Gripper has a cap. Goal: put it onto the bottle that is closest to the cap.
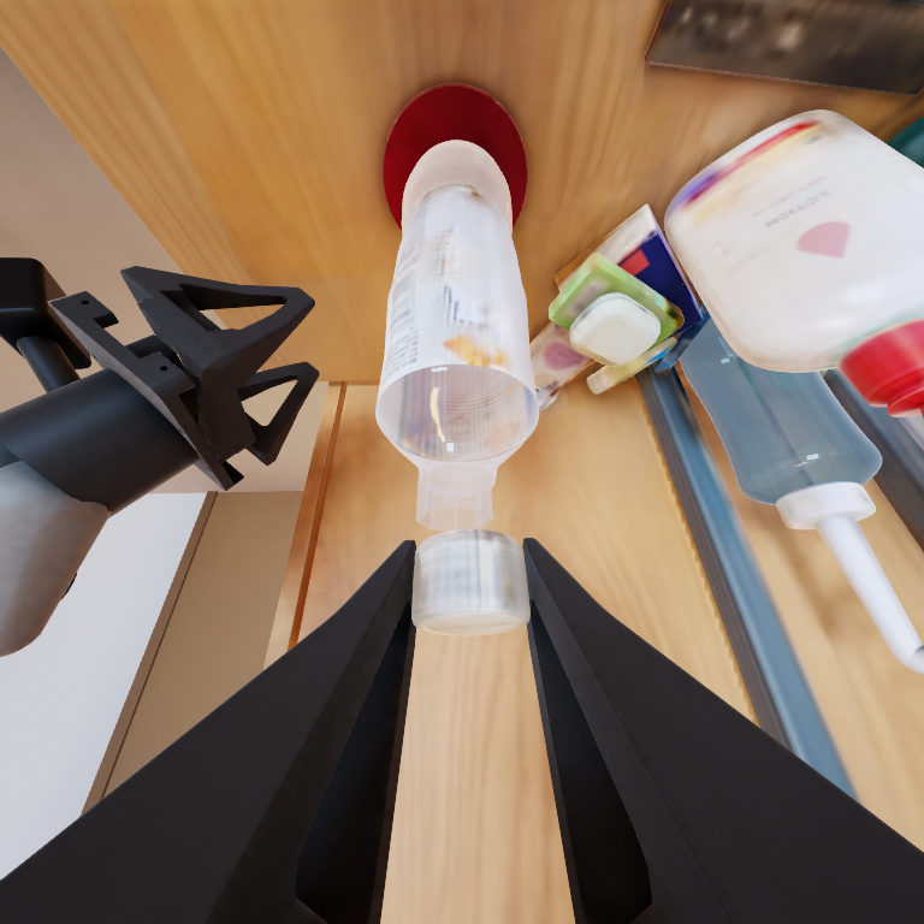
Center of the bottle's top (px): x=454, y=520
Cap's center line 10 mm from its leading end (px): x=470, y=586
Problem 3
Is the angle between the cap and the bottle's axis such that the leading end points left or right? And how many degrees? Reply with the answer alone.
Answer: 0°
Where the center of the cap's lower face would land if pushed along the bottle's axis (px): x=468, y=510
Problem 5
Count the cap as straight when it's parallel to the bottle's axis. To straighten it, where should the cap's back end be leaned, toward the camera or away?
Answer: It should be leaned away from the camera.
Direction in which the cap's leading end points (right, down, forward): [-0.01, -0.80, 0.60]
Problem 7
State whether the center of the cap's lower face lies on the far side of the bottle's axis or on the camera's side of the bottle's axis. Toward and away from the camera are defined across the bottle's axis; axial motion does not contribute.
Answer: Camera's side
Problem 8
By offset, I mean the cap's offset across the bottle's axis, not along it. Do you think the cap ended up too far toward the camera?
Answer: Yes
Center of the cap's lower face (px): x=469, y=548
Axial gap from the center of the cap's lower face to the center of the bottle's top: 11.2 mm
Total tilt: 8°
